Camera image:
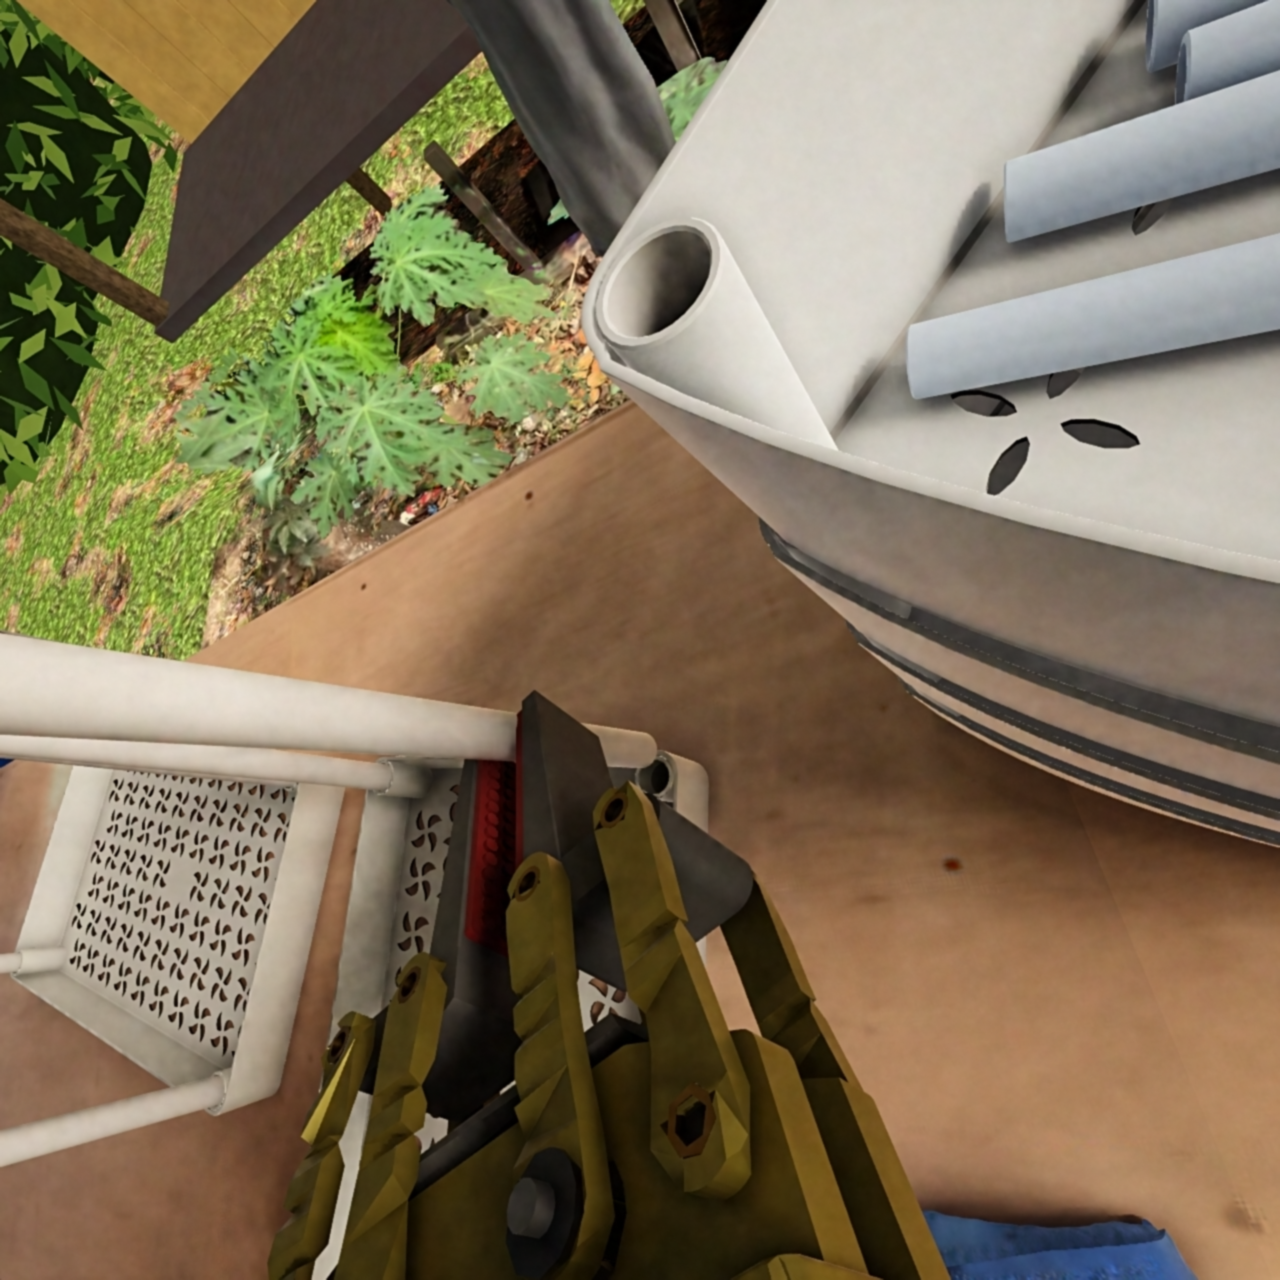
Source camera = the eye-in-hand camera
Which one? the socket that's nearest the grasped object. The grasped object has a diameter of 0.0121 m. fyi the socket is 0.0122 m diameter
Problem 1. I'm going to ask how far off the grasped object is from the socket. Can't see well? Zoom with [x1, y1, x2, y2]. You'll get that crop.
[580, 710, 700, 830]
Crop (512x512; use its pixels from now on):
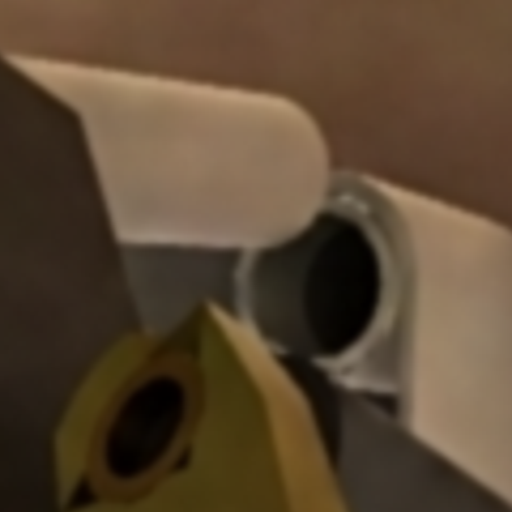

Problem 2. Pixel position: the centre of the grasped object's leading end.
(263, 171)

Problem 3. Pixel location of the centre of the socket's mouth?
(313, 284)

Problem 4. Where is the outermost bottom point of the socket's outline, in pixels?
(298, 358)

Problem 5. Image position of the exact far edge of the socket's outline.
(252, 270)

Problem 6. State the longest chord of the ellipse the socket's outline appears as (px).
148 px

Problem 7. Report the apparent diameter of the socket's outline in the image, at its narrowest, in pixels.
125 px

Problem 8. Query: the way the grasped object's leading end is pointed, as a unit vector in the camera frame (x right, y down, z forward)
[0.46, 0.19, 0.87]

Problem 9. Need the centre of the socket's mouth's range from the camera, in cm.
24.8 cm

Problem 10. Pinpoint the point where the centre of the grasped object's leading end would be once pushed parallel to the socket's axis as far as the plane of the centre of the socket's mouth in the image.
(345, 191)

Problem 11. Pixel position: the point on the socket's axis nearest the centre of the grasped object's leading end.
(229, 268)

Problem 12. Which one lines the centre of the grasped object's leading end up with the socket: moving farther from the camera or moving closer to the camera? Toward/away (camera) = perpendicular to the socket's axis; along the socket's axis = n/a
farther

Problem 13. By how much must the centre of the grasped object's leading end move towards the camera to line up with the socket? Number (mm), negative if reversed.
-1.2

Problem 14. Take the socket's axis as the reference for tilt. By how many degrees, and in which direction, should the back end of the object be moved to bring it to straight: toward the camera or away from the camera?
5°, away from the camera

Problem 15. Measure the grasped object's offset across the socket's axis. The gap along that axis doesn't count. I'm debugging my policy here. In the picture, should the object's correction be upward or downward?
Downward

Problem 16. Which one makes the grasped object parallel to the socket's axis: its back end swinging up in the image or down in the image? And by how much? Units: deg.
up, 4°

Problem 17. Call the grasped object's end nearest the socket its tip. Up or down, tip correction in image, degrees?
Down 4°
